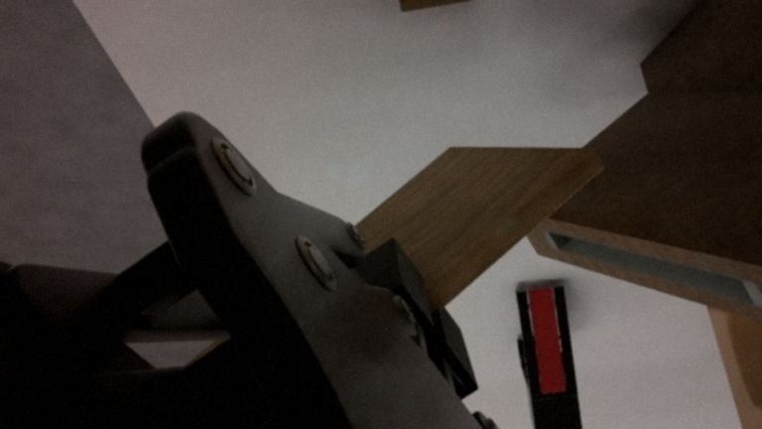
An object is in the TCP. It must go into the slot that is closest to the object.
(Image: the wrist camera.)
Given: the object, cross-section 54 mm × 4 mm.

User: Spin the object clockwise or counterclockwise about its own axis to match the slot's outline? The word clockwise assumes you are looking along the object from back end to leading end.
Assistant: clockwise
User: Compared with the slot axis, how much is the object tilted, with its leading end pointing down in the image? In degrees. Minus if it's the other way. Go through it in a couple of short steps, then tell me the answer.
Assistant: Leading end at [516, 154]
20 mm back along its center line: [434, 223]
If it were straight, that would be at [433, 222]
The difference has a component of 2.2 px down in the image
At about 5.65 px/mm, that's 2.2 / 5.65 = 0.4 mm
Its back end leans asin(0.4 / 20) = 1° that way, so its leading end points up in the image
=> -1
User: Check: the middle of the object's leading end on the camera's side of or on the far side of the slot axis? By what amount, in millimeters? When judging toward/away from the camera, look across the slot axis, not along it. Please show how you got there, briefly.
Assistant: Leading end at [516, 154], slot at [635, 262]
Gap along the axis ≈ 2.5 mm
Pushed straight in, it lands at [526, 146]
Its miss has a component of 5.2 px away from the camera
Scale that way ≈ 2.16 px/mm
Offset = 5.2 / 2.16 = 2.4 mm
=> far side, 2.4 mm
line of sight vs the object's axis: 69°
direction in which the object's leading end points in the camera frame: [0.75, -0.62, 0.21]
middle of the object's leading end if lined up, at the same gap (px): [625, 271]
